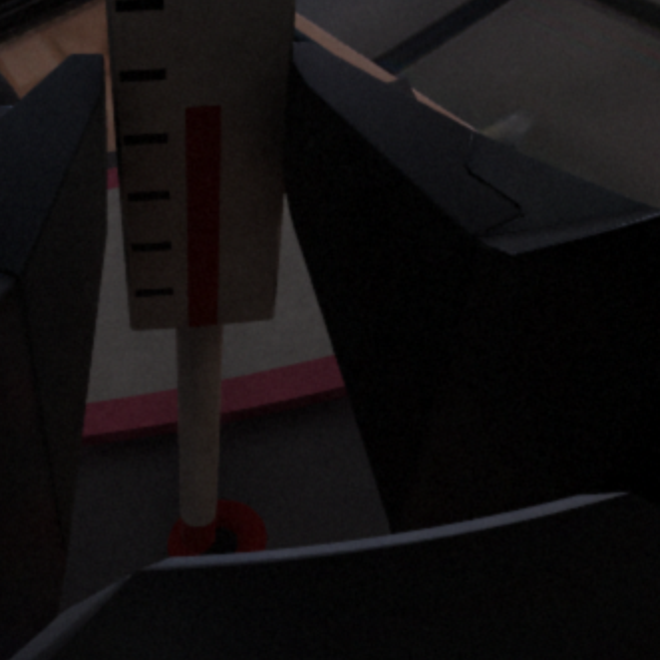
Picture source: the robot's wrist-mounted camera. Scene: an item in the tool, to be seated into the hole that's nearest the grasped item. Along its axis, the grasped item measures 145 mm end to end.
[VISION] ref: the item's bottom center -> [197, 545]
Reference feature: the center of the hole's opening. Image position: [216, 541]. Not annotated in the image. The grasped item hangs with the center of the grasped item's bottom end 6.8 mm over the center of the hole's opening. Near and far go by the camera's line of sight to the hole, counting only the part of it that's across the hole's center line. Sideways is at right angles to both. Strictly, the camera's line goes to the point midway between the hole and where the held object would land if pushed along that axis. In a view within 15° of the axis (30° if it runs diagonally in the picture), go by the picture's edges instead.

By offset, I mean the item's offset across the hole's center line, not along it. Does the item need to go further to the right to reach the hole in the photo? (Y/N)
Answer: Y

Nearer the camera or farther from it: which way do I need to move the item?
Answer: Farther from it.

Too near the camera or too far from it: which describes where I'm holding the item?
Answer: Too near the camera.

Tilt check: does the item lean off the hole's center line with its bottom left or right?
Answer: left

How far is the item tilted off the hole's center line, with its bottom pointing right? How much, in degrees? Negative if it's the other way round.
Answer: -12
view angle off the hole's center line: 26 deg
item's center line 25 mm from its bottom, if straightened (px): [169, 498]
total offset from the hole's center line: 4.4 mm
